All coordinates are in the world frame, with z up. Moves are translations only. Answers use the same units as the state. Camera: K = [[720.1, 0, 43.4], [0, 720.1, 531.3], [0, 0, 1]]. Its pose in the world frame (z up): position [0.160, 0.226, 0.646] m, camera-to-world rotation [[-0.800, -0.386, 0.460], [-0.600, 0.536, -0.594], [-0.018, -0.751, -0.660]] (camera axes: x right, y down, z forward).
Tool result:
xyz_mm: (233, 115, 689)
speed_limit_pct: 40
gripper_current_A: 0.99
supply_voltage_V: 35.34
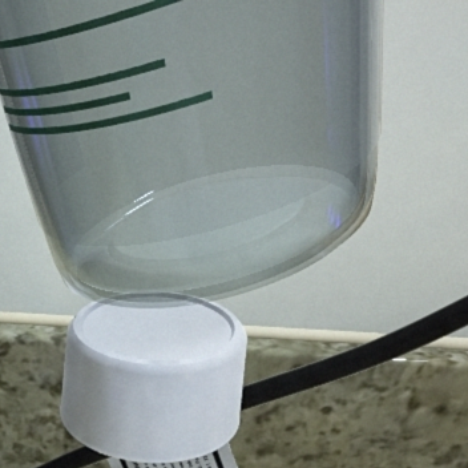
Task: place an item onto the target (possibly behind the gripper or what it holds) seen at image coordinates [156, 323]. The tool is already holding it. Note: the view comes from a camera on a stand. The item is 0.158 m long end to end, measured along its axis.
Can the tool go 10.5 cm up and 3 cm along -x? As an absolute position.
(203, 115, 794)
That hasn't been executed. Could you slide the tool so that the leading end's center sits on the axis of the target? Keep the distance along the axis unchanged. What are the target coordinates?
(237, 124, 689)
